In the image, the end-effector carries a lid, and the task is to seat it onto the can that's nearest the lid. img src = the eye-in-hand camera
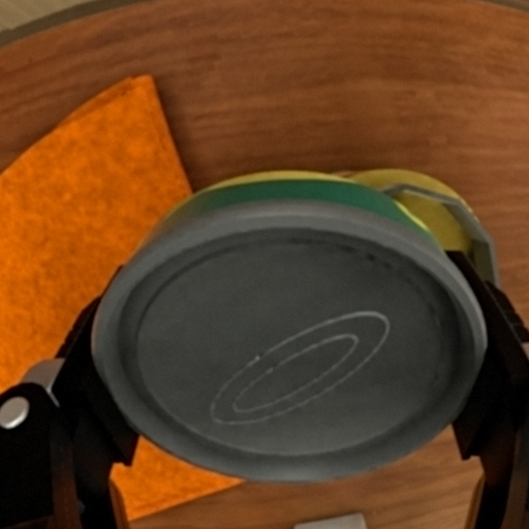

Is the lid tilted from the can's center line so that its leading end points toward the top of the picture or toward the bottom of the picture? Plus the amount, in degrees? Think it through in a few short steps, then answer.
Leading end at (289, 337)
10 mm back along its center line: (289, 378)
If it were straight, that would be at (297, 360)
The difference has a component of 20.0 px toward the bottom of the picture
At about 5.47 px/mm, that's 20.0 / 5.47 = 3.7 mm
Its tail end leans asin(3.7 / 10) = 22° that way, so its leading end points toward the top of the picture
Answer: up, 22°
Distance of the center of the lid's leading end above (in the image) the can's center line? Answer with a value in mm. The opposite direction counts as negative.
-0.5
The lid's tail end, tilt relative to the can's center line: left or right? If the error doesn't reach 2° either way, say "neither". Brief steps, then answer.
Leading end at (289, 337)
10 mm back along its center line: (289, 378)
If it were straight, that would be at (297, 360)
The difference has a component of 8.1 px left
At about 6.07 px/mm, that's 8.1 / 6.07 = 1.3 mm
Its tail end leans asin(1.3 / 10) = 7° that way, so its leading end points right
Answer: left
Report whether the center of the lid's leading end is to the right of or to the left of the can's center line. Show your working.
Leading end at (289, 337), can at (407, 303)
Gap along the axis ≈ 15.7 mm
Pushed straight on, it lands at (278, 310)
Its miss has a component of 129.3 px left
Scale that way ≈ 4.22 px/mm
Offset = 129.3 / 4.22 = 30.6 mm
Answer: left
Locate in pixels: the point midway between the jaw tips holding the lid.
(290, 282)
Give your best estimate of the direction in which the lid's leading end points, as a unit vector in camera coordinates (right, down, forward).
[0.00, -0.66, 0.75]
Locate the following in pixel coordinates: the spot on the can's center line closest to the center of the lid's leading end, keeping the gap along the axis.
(438, 326)
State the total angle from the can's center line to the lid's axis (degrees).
23°
